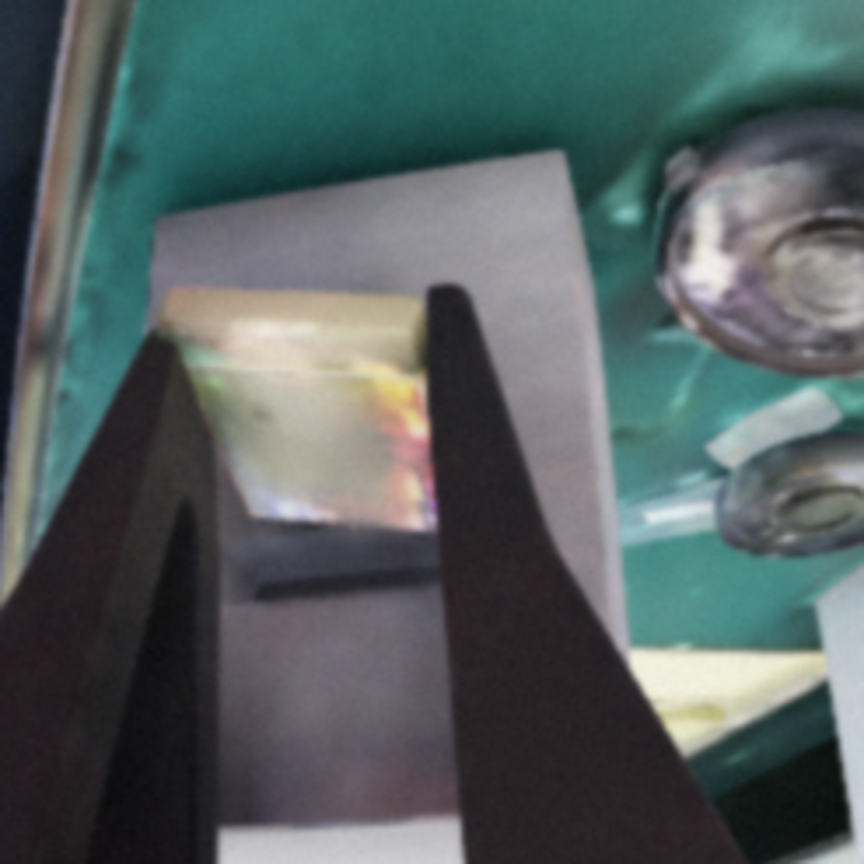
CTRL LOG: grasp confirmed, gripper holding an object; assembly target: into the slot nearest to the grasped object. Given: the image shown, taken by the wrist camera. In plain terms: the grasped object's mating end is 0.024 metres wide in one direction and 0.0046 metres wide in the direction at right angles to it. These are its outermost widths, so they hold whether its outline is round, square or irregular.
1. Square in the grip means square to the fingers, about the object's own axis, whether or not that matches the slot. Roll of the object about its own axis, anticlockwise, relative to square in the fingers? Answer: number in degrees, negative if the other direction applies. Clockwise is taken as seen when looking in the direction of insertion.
-12

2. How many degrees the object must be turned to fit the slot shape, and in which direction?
11° counterclockwise

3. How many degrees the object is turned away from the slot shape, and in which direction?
11° clockwise

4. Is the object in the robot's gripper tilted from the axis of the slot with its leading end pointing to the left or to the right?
left

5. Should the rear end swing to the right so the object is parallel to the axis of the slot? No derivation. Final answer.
no

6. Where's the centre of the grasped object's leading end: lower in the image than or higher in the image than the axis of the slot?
higher

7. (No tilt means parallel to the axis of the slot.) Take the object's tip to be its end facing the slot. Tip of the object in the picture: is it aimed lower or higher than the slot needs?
lower

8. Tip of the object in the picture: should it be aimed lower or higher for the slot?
higher

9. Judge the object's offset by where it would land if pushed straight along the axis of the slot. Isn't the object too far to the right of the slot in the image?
Yes

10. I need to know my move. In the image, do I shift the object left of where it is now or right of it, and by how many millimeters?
Left of it, 5 mm

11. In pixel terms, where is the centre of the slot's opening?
(332, 561)

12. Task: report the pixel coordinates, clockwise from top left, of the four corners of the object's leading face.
(261, 484), (476, 501), (468, 538), (250, 519)

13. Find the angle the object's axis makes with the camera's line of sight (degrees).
34°

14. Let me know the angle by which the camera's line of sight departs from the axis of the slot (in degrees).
27°

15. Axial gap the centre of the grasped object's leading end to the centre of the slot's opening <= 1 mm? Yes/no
no

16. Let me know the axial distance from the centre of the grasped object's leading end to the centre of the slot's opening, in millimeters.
7 mm

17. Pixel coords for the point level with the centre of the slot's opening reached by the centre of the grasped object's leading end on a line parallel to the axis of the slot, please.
(377, 534)

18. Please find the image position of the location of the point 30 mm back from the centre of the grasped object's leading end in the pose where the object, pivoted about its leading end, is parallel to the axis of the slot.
(274, 374)

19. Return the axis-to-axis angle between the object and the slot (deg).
9°
